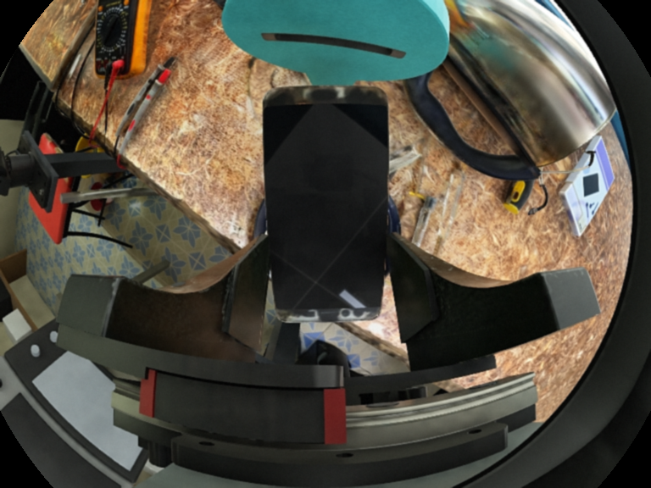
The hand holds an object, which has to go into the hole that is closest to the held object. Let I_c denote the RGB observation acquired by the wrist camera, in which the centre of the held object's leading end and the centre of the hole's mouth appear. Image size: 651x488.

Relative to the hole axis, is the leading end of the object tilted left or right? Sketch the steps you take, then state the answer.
Leading end at (325, 86)
50 mm back along its center line: (326, 170)
If it were straight, that would be at (311, 169)
The difference has a component of 14.5 px right
At about 1.77 px/mm, that's 14.5 / 1.77 = 8.2 mm
Its rear end leans asin(8.2 / 50) = 9° that way, so its leading end points left
So: Left
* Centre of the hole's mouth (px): (333, 41)
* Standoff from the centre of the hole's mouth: 33.0 mm
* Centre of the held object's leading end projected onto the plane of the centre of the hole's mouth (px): (333, 39)
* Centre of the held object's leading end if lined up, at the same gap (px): (325, 87)
